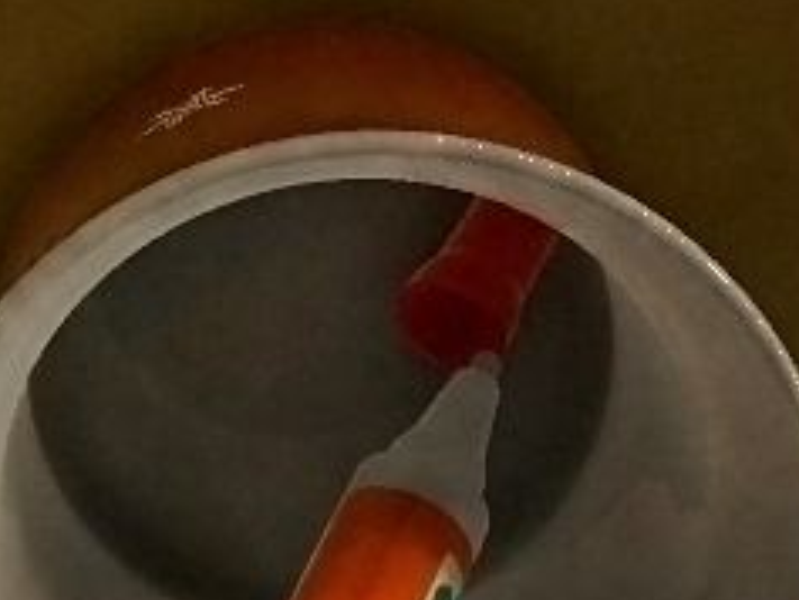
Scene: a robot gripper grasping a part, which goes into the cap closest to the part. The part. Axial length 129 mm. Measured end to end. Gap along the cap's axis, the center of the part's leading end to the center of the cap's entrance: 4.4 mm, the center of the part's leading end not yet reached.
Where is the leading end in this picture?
(489, 358)
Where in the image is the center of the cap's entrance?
(450, 326)
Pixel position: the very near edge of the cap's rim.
(467, 297)
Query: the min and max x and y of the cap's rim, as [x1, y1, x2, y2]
[405, 287, 497, 364]
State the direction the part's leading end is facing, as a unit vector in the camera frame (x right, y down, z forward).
[0.37, -0.64, 0.67]
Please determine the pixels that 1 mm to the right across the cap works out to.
7.9
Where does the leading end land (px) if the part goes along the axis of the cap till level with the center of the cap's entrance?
(502, 335)
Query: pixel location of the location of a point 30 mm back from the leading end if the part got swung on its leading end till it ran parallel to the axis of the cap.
(388, 529)
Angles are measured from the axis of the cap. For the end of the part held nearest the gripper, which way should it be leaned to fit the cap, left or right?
left
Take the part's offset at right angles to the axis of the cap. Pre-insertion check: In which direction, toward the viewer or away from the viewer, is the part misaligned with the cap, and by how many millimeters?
Toward the viewer, 3.7 mm
